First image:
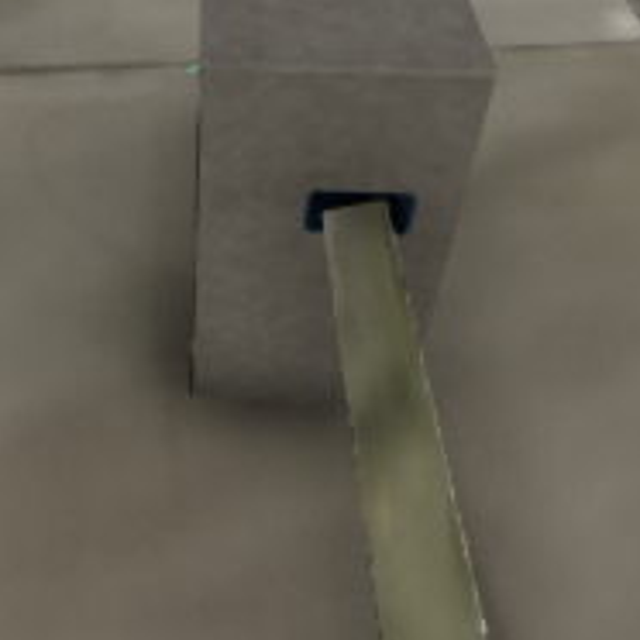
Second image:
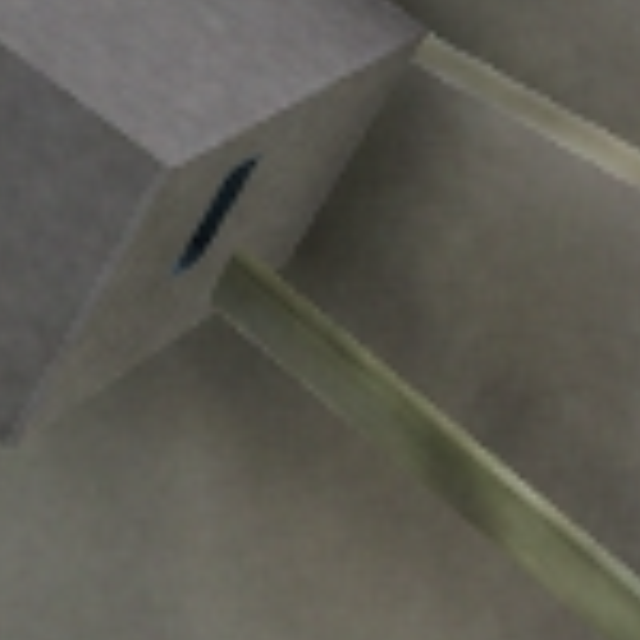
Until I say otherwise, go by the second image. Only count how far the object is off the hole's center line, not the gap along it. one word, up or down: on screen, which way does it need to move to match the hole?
up
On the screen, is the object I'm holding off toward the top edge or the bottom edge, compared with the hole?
bottom
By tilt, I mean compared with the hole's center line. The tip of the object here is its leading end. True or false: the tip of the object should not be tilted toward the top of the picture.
True
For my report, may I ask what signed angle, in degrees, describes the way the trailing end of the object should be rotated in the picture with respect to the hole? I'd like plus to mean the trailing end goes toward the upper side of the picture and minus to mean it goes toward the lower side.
+3.2°
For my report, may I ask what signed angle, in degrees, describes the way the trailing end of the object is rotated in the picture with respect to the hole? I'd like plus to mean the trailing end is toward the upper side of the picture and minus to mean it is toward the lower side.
-3.2°
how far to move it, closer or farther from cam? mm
farther, 2.6 mm
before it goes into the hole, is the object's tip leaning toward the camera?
no
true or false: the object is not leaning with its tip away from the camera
false
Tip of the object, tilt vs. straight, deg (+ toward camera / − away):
-4.8°
